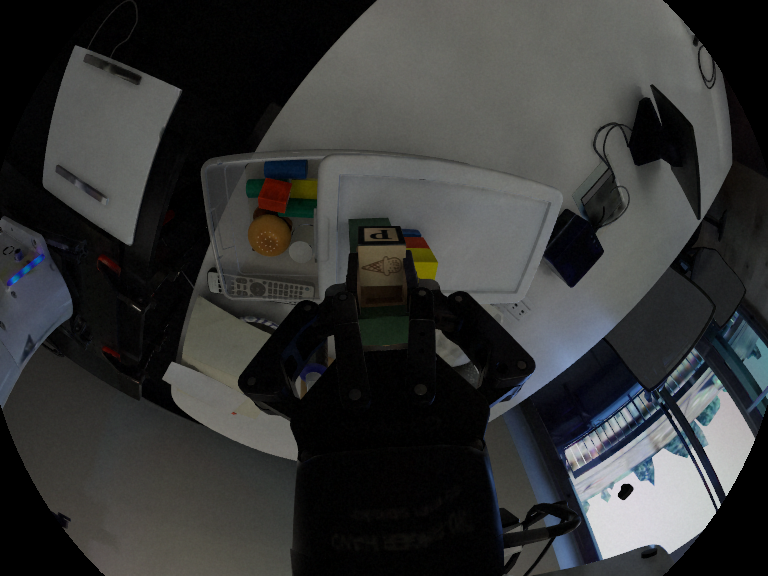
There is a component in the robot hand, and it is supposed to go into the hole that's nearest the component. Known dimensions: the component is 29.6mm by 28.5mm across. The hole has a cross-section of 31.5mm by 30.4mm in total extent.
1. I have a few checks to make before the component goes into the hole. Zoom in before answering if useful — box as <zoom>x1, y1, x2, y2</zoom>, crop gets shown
<zoom>320, 200, 440, 320</zoom>
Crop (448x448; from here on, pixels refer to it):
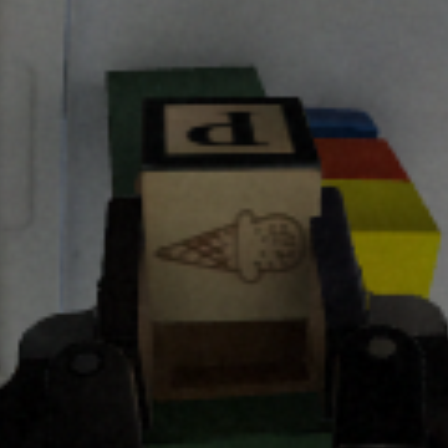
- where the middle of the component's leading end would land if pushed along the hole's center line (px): (224, 335)
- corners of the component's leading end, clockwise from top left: (146, 241), (294, 239), (313, 321), (146, 325)
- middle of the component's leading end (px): (225, 279)

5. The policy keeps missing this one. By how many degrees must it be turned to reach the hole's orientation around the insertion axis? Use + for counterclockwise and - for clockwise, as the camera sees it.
3.7°
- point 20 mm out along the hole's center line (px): (247, 246)
